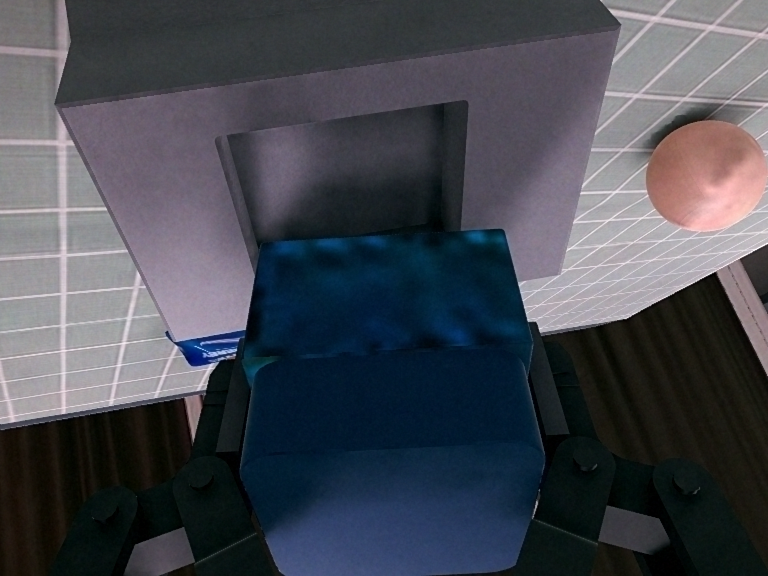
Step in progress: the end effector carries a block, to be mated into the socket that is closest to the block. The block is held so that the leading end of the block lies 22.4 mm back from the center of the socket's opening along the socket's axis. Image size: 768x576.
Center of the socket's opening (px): [353, 213]
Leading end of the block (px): [387, 318]
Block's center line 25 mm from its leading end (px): [390, 388]
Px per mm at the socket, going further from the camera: 2.6
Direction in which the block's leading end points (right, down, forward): [-0.03, -0.70, 0.72]
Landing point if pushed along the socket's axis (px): [374, 263]
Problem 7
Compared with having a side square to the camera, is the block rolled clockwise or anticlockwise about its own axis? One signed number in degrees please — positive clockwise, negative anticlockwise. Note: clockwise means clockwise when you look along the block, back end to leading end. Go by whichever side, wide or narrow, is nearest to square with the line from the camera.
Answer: -1
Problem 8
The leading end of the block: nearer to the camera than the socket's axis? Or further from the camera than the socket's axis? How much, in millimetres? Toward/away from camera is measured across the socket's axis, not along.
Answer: Further, 22.4 mm
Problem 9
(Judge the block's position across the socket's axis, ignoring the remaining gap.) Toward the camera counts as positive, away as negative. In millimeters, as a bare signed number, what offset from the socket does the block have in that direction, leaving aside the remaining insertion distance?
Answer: -22.4
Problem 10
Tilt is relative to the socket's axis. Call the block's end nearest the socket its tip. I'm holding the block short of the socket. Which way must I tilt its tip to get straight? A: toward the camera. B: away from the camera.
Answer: A
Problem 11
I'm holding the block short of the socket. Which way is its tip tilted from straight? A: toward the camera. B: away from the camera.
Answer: B
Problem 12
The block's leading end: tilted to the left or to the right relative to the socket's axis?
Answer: Right
